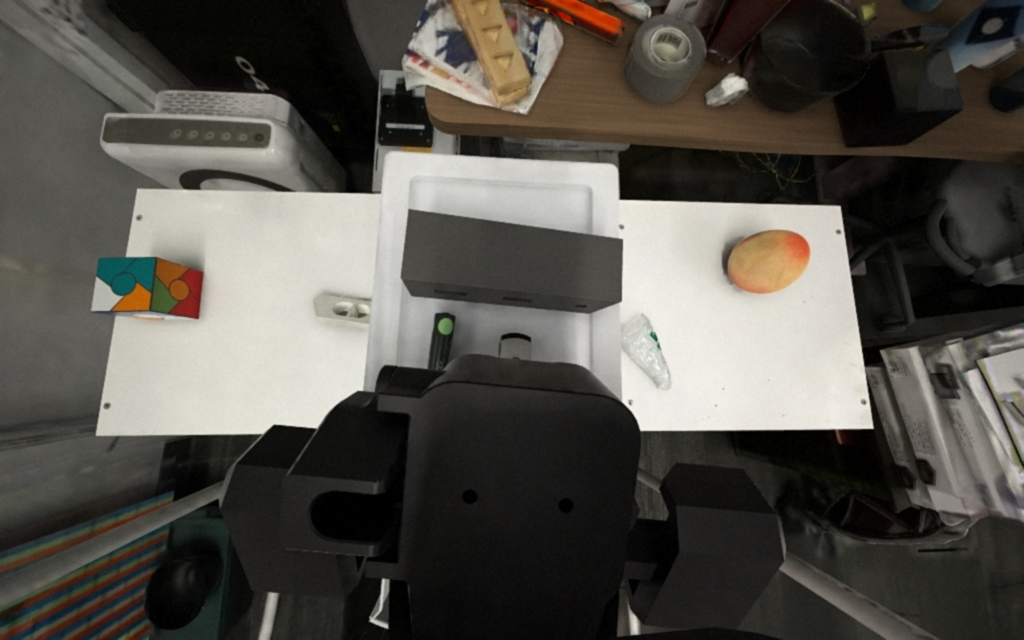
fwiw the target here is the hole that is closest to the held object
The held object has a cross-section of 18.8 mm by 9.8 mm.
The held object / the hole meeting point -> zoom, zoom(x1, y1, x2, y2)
zoom(460, 280, 570, 390)
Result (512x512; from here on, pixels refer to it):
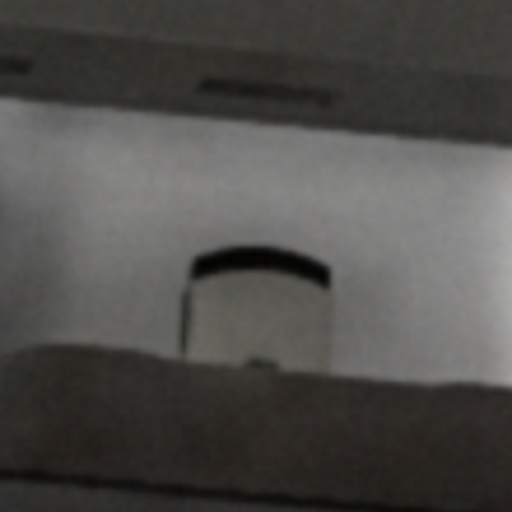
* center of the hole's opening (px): (269, 92)
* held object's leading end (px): (260, 251)
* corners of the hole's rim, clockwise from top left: (204, 77), (348, 92), (330, 106), (193, 92)
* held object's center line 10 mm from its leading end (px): (256, 326)
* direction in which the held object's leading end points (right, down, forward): [0.05, -0.97, 0.24]
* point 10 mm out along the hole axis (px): (264, 164)
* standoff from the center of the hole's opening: 22 mm
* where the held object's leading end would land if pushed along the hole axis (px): (270, 89)
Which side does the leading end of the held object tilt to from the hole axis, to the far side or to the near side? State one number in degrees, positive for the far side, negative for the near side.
5
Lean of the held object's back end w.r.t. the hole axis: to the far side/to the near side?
near side
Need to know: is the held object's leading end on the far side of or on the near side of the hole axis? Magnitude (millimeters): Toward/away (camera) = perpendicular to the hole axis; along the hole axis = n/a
Hard to tell from this view: probably between 10 mm to the near side and 4 mm to the far side. I'd look again from closer, or from another side.
